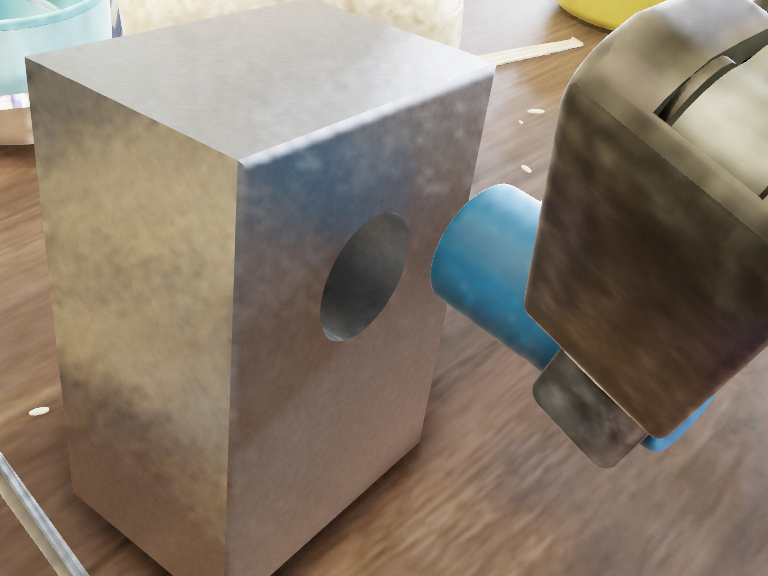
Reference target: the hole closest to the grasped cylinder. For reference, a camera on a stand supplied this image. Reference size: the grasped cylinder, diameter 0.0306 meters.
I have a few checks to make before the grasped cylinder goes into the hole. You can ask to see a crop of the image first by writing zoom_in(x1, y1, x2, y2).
zoom_in(180, 20, 610, 450)
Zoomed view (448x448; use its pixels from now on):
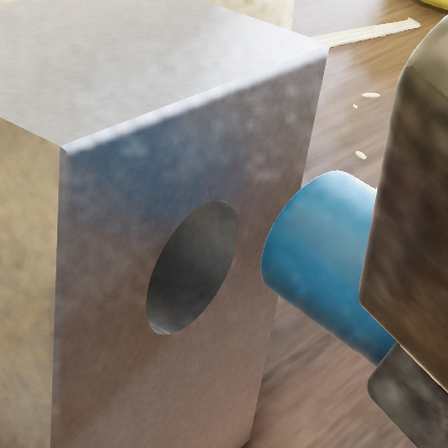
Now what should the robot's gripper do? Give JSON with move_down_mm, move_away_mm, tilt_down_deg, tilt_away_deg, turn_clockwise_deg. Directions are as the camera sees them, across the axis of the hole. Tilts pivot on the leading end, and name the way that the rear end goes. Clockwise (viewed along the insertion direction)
{"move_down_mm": 18.3, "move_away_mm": -11.5, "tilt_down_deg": -8, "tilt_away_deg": 6, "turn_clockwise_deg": 0}
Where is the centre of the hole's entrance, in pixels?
[194, 268]
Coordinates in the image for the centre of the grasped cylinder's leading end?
[307, 231]
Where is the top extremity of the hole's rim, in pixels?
[227, 201]
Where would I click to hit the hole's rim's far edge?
[224, 280]
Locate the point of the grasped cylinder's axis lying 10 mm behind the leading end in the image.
[341, 253]
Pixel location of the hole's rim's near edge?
[159, 255]
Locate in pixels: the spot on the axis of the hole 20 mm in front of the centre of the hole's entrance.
[269, 308]
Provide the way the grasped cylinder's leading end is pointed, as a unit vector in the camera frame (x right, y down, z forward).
[-0.68, -0.52, 0.52]
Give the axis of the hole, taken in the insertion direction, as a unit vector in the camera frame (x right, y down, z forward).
[-0.79, -0.42, 0.45]
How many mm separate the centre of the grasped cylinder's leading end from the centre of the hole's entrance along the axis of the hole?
15.1 mm
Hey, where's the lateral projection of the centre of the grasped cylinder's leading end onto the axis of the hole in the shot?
[250, 298]
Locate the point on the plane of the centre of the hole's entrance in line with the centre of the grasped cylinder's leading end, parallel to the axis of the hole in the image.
[251, 205]
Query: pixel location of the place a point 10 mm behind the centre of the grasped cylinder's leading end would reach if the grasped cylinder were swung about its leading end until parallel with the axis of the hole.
[346, 249]
